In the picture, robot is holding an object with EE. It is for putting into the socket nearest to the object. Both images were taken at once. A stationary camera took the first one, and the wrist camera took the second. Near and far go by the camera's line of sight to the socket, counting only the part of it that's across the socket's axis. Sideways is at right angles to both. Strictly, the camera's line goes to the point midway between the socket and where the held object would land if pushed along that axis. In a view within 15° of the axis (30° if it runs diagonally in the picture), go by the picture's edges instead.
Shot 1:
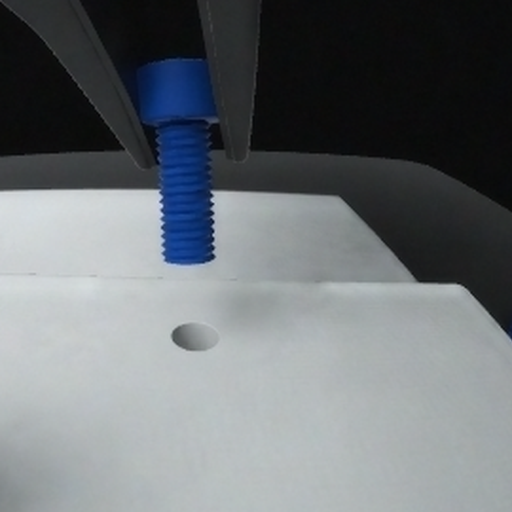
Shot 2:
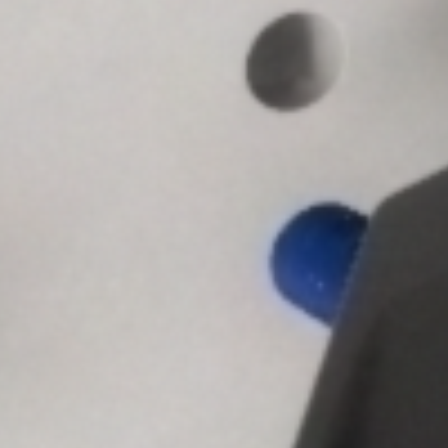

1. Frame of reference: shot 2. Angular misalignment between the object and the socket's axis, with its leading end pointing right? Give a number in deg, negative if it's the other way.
-13
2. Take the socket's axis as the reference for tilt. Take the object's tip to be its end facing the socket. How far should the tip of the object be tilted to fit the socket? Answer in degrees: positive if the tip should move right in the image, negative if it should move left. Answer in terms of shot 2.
+13°
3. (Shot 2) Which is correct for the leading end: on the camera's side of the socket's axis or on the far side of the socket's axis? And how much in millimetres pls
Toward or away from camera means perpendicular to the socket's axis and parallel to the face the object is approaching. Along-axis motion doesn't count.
Far side, 0.3 mm
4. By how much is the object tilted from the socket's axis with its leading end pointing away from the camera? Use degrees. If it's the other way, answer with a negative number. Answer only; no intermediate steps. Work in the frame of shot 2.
7
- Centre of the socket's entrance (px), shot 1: (195, 335)
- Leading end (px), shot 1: (188, 258)
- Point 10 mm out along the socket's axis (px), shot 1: (198, 290)
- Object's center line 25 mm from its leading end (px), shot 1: (180, 90)
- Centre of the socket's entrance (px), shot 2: (297, 62)
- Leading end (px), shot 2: (317, 254)
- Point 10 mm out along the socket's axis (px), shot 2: (345, 111)
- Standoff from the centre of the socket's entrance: 20.5 mm
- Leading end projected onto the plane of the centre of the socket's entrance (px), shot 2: (221, 132)
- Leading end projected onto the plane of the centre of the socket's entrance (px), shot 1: (183, 364)
